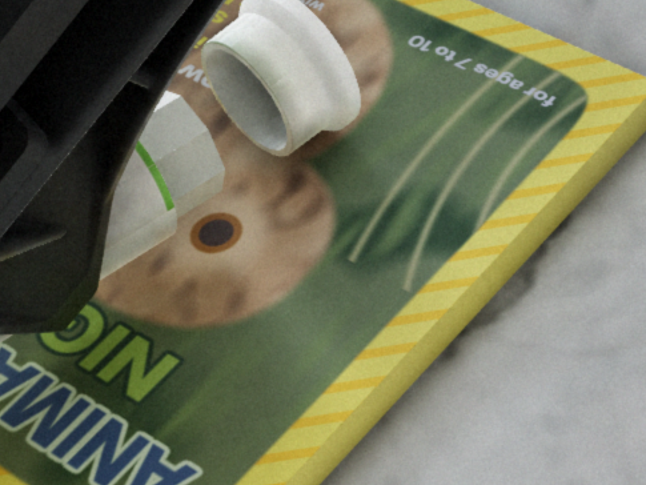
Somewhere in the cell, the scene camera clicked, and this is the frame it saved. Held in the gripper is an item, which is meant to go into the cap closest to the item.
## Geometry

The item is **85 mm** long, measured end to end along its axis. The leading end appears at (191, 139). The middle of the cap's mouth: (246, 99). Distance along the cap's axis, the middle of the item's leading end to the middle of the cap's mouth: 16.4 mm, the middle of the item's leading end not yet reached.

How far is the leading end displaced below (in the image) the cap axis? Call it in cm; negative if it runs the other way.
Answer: 0.0
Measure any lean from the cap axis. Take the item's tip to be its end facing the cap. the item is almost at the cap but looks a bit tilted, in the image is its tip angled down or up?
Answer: its tip is angled down.
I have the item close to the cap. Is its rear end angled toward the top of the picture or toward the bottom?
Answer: Top
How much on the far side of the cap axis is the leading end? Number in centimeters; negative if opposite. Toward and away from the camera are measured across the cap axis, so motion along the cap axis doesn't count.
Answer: -0.5
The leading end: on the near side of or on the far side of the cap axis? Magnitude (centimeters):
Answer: 0.5 cm to the near side
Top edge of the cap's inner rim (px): (209, 50)
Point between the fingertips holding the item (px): (31, 250)
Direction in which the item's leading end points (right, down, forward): [0.79, -0.52, 0.32]
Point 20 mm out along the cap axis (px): (173, 154)
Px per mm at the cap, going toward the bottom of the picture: 4.8
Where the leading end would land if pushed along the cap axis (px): (251, 94)
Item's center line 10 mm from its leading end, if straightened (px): (154, 168)
